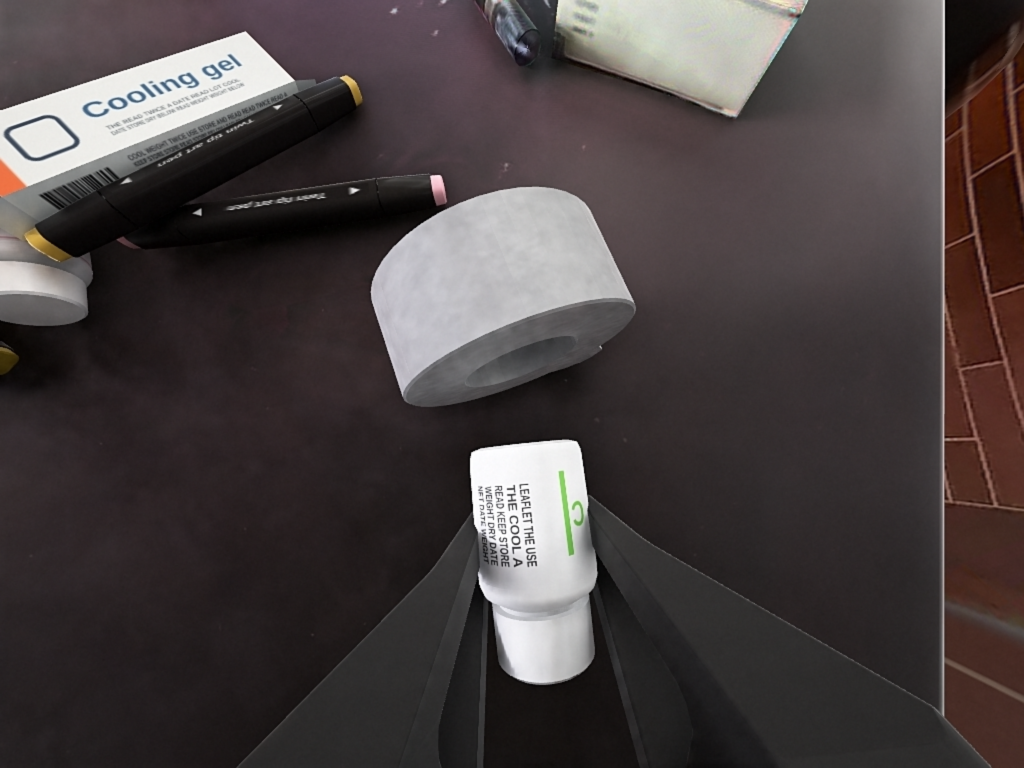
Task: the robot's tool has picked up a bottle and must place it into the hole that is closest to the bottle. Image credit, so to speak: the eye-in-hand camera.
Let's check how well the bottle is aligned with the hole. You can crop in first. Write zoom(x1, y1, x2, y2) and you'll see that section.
zoom(340, 250, 790, 700)
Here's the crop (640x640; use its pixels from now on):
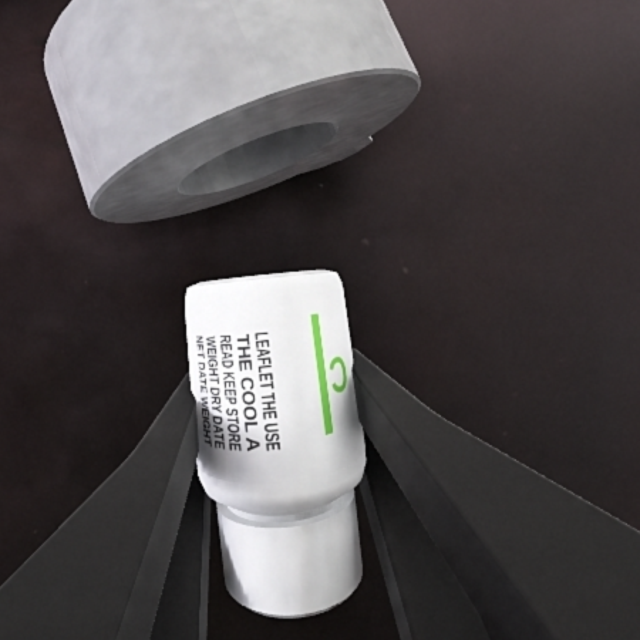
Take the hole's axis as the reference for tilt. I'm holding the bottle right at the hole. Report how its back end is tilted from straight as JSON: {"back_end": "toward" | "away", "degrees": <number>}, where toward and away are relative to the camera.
{"back_end": "toward", "degrees": 2}
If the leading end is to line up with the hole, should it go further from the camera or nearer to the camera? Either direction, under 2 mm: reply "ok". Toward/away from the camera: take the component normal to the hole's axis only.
further
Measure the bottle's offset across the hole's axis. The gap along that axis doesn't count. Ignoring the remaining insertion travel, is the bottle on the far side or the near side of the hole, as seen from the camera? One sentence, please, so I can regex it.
It is on the near side.
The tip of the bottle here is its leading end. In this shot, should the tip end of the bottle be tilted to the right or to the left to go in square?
It should be tilted to the left.
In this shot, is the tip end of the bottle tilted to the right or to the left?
It's tilted to the right.
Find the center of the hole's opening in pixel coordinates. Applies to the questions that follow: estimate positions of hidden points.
(258, 161)
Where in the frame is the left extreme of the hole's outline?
(179, 192)
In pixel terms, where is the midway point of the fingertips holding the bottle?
(271, 381)
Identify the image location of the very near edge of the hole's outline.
(253, 139)
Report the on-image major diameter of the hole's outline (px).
171
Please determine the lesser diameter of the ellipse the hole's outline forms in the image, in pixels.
38
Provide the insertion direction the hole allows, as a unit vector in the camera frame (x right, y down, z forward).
[-0.35, -0.92, 0.17]
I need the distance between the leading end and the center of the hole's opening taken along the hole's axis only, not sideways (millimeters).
25
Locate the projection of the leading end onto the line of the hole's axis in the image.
(298, 262)
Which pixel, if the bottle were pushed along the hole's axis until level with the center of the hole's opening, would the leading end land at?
(221, 171)
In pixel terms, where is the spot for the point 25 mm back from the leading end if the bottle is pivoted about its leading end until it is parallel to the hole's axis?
(305, 393)
